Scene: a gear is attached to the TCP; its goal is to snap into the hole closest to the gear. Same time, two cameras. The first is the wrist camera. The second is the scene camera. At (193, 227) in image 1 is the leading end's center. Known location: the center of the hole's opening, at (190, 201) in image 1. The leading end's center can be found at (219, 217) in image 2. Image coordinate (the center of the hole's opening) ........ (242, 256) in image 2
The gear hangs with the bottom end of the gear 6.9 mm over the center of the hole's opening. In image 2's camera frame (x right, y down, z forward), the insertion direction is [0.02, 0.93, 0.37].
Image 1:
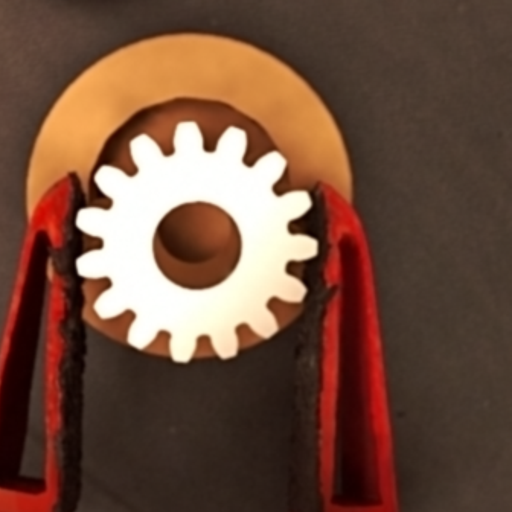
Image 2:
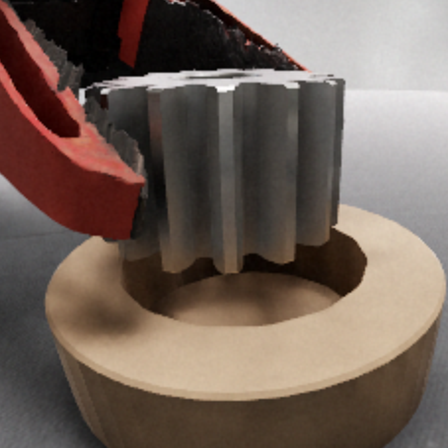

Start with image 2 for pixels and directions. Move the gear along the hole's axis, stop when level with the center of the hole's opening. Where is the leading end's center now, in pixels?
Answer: (221, 251)

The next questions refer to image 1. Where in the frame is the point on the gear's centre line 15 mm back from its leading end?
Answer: (195, 237)

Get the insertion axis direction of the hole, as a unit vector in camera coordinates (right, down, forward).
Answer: [0.10, -0.11, 0.99]

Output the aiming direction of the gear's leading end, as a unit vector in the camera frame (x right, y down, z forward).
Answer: [0.10, -0.08, 0.99]

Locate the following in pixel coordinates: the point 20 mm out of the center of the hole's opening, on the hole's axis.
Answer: (191, 214)

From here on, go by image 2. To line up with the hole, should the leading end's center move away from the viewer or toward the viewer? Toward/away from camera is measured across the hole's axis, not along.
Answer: toward

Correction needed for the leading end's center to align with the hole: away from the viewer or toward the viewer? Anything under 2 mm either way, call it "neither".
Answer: toward

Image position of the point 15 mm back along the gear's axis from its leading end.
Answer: (215, 135)

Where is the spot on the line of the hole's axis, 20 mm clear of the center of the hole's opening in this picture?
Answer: (237, 147)

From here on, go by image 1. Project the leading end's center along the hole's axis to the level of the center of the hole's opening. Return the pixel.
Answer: (193, 221)

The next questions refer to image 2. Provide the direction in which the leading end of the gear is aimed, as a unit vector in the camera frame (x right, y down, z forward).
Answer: [-0.01, 0.92, 0.39]

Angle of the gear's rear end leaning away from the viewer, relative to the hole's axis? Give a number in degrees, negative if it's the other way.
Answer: -1.7

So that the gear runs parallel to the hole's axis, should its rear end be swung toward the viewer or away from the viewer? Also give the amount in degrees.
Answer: 1.7° away

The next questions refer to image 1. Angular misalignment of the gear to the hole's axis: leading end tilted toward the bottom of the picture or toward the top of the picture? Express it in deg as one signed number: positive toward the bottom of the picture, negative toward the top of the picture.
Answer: +2.2
